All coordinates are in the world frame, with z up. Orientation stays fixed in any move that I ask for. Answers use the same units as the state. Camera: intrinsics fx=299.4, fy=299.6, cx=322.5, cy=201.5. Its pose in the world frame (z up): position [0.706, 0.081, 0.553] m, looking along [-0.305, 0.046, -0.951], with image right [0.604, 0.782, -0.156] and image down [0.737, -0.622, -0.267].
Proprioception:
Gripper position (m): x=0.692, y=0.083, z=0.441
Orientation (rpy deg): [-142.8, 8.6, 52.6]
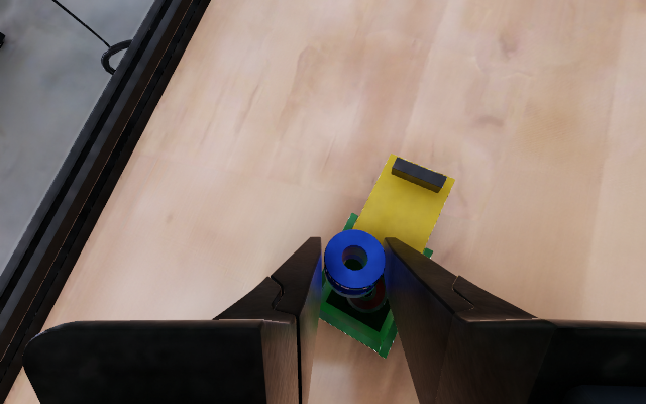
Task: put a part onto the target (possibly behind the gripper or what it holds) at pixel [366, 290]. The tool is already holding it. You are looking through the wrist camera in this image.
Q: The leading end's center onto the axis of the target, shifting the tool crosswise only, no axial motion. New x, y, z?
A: x=0.700, y=0.082, z=0.441
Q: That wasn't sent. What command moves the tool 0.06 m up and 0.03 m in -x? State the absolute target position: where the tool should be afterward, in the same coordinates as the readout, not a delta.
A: x=0.662, y=0.083, z=0.501
